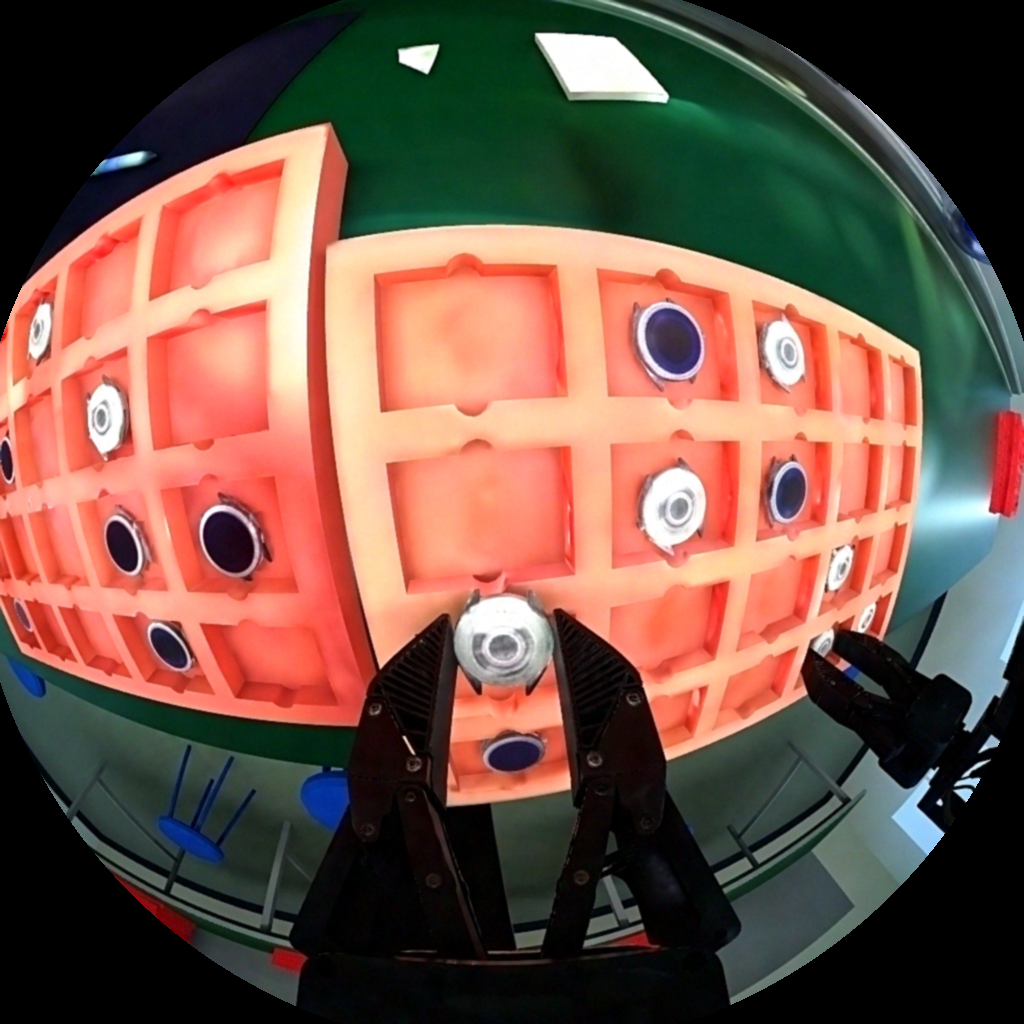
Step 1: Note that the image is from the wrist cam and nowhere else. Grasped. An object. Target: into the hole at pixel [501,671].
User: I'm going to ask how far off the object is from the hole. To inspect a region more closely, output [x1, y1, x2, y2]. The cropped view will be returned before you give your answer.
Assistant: [280, 380, 760, 860]
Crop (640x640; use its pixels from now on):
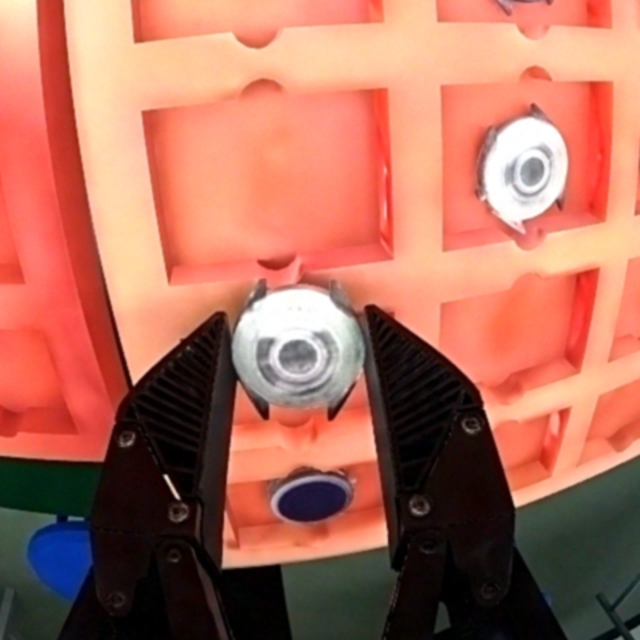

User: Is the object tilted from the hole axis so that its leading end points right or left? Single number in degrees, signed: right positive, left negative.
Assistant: +7

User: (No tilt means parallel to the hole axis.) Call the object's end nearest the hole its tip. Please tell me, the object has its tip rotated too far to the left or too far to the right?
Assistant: Too far to the right.

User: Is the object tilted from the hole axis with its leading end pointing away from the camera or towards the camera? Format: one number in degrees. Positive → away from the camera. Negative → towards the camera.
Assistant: +12

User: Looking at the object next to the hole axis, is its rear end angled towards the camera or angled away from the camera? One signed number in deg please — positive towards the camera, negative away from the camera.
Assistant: +12

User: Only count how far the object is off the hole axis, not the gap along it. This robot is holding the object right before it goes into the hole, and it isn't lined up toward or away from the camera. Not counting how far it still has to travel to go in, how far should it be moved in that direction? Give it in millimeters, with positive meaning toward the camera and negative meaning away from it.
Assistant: -33.5 mm

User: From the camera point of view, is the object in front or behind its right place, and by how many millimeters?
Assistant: In front, 33.5 mm
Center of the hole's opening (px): (295, 389)
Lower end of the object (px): (298, 344)
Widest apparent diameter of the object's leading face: 129 px
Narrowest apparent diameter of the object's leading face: 116 px
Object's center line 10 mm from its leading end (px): (298, 356)
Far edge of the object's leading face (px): (309, 398)
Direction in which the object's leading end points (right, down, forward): [-0.01, -0.06, 1.00]
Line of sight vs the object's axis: 23°
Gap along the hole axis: 0.0180 m
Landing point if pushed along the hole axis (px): (291, 316)
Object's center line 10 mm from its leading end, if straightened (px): (303, 361)
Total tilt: 14°
